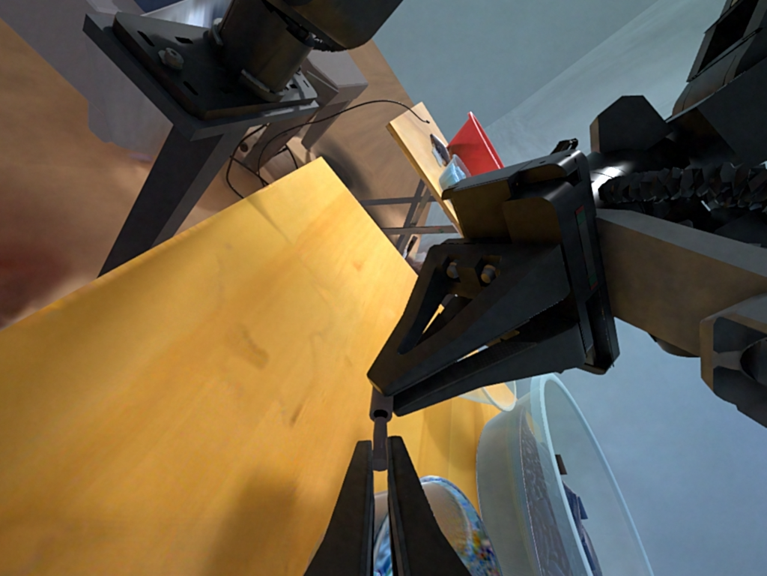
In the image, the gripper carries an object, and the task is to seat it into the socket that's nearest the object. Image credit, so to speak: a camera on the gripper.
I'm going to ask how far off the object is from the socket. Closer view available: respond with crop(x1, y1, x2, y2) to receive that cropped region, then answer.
crop(310, 390, 410, 490)
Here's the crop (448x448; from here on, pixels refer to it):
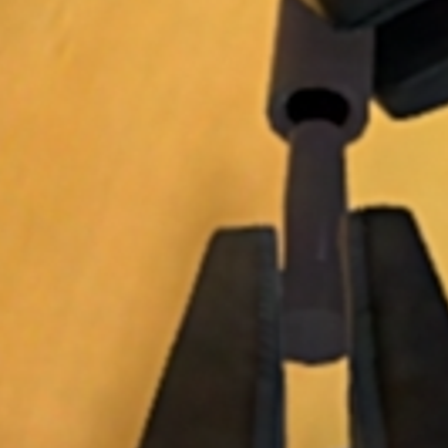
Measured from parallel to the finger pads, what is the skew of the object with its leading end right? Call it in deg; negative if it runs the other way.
+3
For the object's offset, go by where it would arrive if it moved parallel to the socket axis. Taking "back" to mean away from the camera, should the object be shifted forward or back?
forward
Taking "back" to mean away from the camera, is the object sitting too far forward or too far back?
too far back
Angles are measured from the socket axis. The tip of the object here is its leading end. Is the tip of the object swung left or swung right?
It's swung left.
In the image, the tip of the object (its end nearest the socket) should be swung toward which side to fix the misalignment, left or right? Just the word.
right
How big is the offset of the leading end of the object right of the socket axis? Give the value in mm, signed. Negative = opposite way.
+0.1
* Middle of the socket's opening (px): (317, 115)
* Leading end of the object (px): (317, 139)
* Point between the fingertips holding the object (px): (311, 268)
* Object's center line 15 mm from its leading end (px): (313, 323)
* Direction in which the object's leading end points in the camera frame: [0.01, -0.44, 0.90]
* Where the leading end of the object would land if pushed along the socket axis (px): (318, 129)
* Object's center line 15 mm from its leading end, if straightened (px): (298, 318)
